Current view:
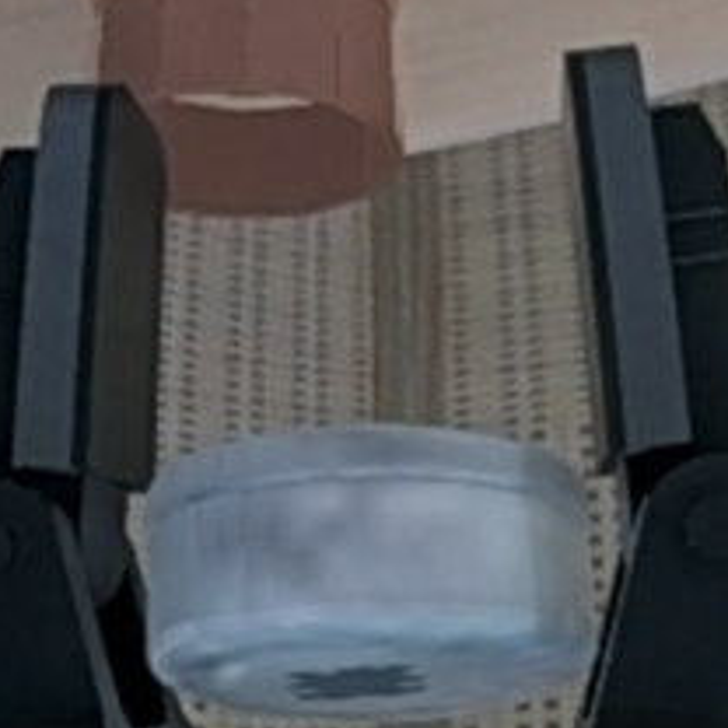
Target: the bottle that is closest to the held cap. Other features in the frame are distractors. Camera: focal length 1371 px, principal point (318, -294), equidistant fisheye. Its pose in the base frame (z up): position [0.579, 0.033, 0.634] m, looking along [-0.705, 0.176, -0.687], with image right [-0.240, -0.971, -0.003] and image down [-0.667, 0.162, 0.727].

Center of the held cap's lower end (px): (366, 509)
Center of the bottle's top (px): (241, 161)
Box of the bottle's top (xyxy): [78, 87, 405, 221]
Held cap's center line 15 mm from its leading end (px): (368, 658)
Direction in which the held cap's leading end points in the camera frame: [0.01, -0.58, 0.81]
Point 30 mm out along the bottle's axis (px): (233, 433)

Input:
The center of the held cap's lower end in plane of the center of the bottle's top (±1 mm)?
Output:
No
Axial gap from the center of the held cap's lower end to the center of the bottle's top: 0.0381 m
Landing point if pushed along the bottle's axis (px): (362, 152)

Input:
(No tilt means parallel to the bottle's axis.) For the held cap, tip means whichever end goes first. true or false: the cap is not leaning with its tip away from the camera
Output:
false

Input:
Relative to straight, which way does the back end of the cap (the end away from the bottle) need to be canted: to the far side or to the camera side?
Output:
Far side

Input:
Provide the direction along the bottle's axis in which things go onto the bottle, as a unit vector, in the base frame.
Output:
[0.00, 0.00, -1.00]

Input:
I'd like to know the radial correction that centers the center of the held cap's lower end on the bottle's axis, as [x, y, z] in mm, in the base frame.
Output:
[0.7, 12.9, 0.0]

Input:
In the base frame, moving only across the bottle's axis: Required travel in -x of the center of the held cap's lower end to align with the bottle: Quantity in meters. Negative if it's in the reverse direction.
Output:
-0.0007

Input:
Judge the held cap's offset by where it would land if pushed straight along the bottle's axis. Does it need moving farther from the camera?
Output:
Yes.

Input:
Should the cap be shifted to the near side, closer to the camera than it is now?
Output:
No

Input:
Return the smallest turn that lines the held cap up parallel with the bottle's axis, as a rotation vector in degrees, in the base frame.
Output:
[-2, -11, 0]
